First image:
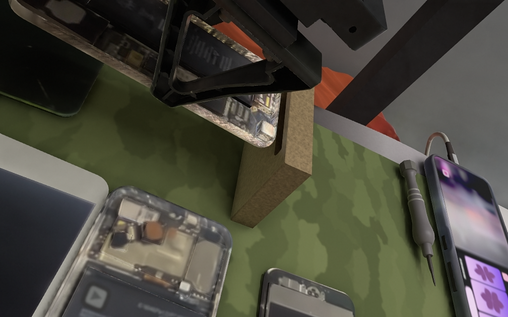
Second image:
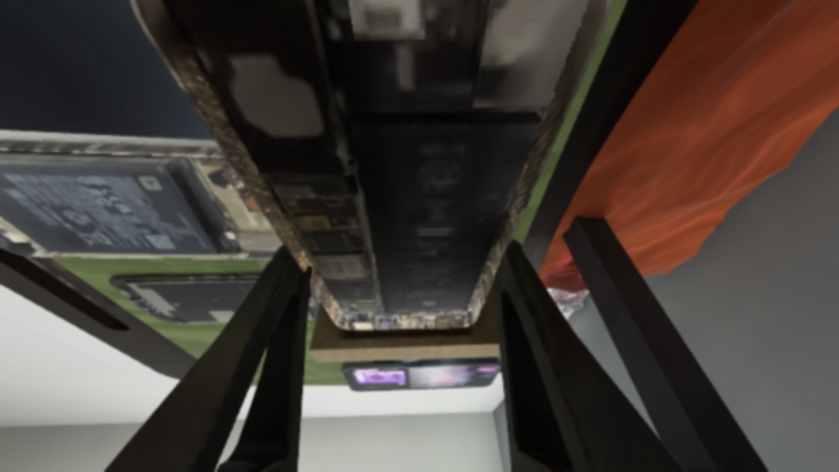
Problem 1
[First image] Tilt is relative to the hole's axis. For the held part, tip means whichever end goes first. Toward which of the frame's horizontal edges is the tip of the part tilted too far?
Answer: Toward the bottom edge
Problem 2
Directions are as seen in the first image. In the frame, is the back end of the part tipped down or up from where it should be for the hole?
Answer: up
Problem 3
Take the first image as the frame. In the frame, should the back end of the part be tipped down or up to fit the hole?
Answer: down
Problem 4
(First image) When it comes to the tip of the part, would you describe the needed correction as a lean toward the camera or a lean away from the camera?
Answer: Toward
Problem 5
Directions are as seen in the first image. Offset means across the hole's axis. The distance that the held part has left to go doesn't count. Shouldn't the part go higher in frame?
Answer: Yes
